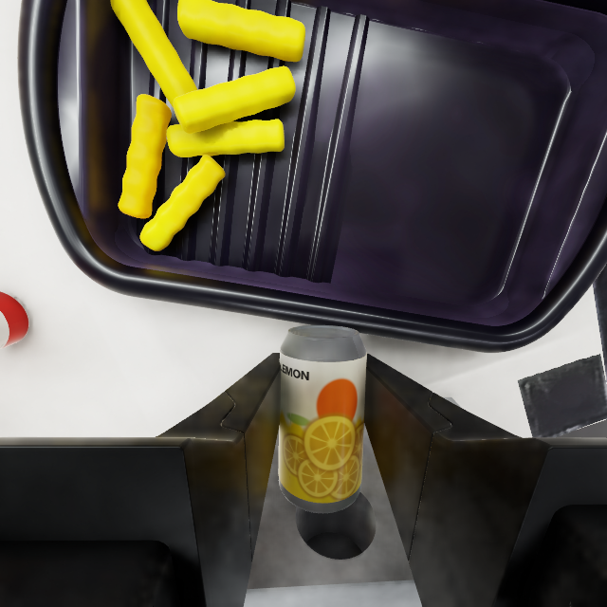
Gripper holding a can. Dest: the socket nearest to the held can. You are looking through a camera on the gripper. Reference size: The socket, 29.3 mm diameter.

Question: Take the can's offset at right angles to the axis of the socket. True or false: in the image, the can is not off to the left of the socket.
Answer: False
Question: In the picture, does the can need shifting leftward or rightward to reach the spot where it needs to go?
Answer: It needs shifting rightward.
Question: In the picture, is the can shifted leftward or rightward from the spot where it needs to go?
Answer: It's shifted leftward.
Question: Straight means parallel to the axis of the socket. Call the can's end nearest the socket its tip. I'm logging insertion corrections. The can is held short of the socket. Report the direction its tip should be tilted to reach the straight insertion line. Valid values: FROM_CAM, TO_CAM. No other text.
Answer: FROM_CAM
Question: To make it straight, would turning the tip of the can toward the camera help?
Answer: No
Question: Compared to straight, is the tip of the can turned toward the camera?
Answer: Yes
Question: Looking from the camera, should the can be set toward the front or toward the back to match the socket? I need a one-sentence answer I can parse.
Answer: It should be set toward the back.
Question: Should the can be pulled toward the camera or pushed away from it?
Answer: pushed
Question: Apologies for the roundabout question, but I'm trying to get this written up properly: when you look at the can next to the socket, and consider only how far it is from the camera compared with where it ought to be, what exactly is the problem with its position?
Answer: It's too close to the camera
